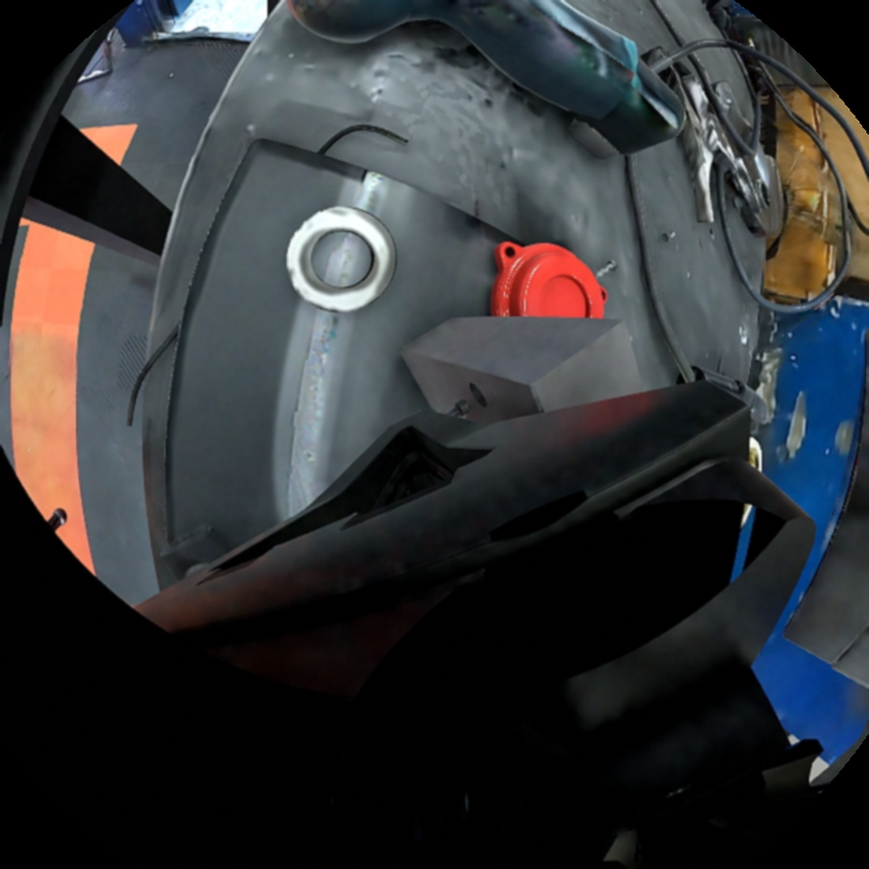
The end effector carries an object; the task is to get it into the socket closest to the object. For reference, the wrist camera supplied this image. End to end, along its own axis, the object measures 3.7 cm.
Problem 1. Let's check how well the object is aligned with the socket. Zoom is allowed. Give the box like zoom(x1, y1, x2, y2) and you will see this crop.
zoom(410, 330, 550, 470)
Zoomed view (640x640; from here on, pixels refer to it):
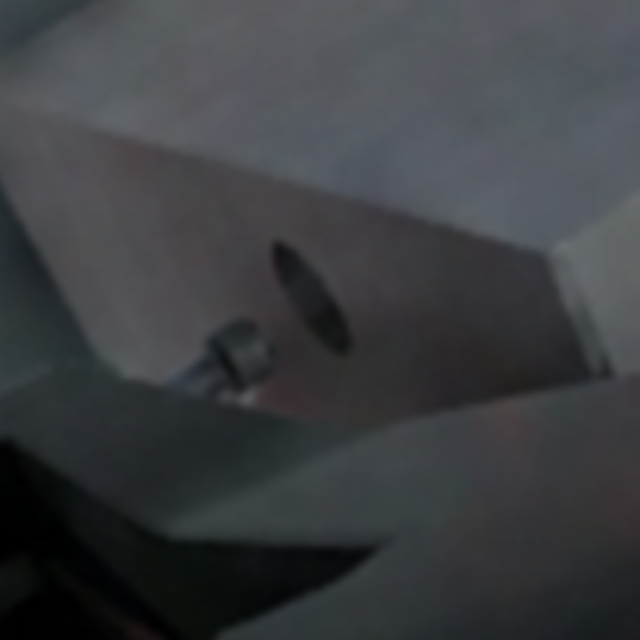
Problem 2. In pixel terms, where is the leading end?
[260, 343]
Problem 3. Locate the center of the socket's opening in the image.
[311, 299]
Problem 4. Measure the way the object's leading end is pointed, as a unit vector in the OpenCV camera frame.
[0.83, -0.54, 0.13]
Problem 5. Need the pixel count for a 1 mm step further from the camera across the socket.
5.3
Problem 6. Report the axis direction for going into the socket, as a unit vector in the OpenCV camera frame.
[0.82, -0.55, 0.14]
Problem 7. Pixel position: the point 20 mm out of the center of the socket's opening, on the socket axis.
[9, 500]
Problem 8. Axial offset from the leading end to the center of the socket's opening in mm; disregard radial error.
1.7 mm
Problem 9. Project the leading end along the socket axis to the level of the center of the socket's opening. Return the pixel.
[283, 327]
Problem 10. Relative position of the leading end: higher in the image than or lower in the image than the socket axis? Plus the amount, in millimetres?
lower, 0.5 mm
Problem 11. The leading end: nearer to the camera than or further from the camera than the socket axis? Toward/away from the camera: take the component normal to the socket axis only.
further
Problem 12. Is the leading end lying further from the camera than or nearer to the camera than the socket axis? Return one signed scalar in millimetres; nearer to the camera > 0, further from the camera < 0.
-7.9
